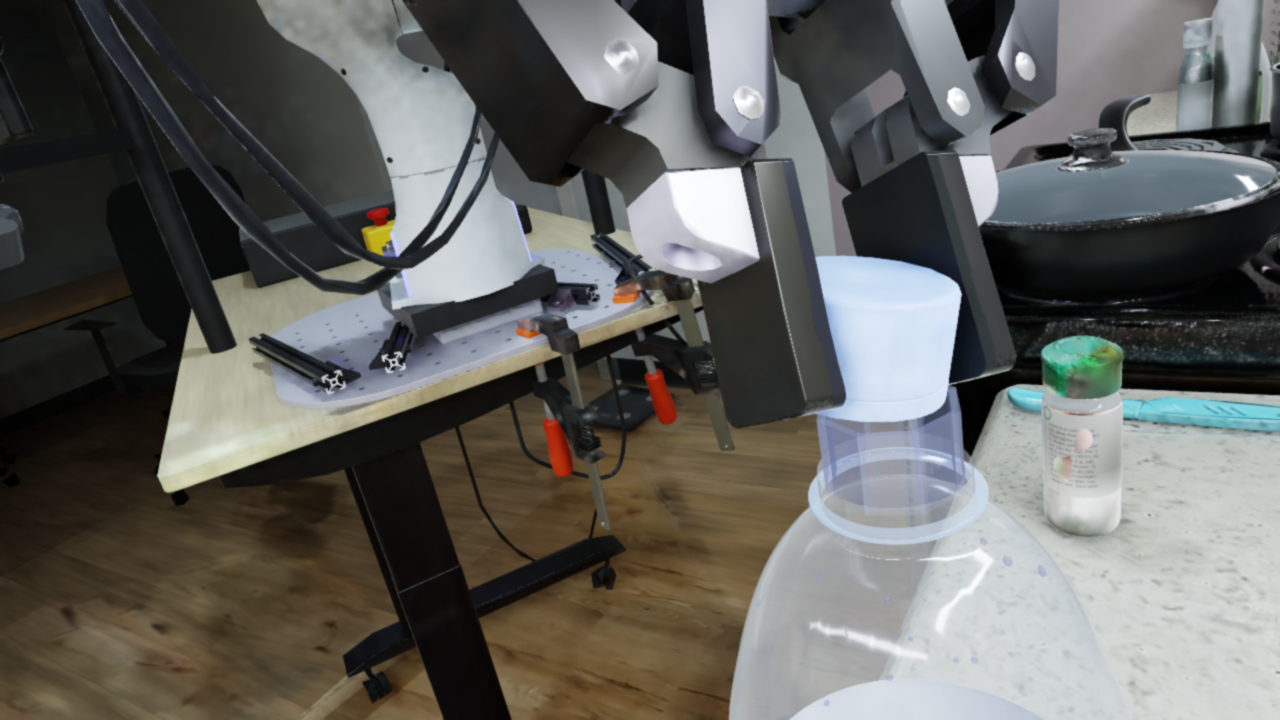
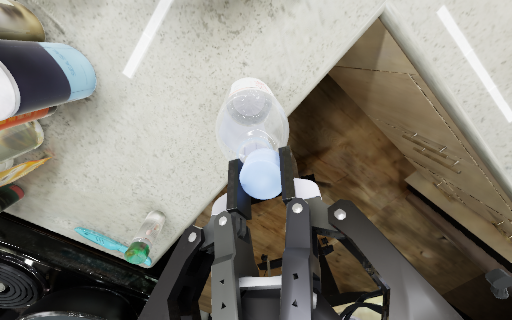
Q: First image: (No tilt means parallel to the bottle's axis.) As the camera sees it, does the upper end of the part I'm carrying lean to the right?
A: Yes
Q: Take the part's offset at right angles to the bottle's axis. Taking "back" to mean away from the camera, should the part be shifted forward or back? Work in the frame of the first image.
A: back
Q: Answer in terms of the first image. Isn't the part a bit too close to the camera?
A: Yes
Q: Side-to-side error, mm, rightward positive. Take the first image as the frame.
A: -5.4 mm
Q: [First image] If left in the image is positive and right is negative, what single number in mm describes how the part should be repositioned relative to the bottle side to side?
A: -5.4 mm
